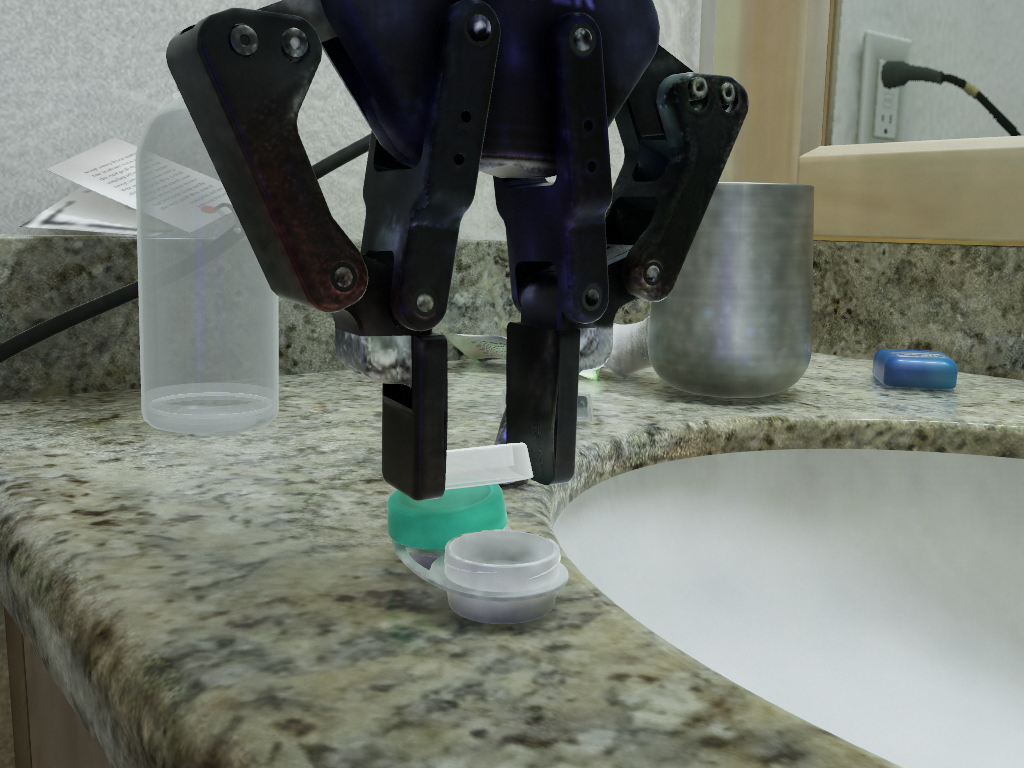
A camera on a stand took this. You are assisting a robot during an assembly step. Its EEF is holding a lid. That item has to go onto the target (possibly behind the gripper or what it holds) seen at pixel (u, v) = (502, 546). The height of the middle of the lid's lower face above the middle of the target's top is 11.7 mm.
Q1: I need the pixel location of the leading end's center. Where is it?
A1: (468, 484)
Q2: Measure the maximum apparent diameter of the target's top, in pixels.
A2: 114
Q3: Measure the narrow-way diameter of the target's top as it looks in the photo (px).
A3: 37
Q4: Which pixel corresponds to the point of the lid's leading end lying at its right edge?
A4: (533, 477)
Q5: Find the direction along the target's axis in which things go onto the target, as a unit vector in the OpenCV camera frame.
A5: [-0.02, 0.99, 0.16]
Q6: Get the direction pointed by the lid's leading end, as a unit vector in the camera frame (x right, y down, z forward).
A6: [0.11, 0.99, -0.06]
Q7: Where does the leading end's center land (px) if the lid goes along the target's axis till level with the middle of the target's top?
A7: (468, 530)
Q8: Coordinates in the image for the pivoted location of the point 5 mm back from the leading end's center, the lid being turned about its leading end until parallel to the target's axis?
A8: (469, 464)
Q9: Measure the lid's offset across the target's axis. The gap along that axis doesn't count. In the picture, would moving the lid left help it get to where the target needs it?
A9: No
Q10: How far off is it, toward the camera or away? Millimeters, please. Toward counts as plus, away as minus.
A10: -11.8 mm
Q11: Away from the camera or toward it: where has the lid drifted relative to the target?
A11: Away from it
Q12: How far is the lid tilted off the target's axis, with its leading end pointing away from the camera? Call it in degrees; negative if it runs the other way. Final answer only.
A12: -13
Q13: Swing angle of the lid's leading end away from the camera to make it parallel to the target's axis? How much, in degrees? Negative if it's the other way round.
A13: +13
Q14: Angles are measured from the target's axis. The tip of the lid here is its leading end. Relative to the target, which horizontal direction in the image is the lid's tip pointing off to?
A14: Right
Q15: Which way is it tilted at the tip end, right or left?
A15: right
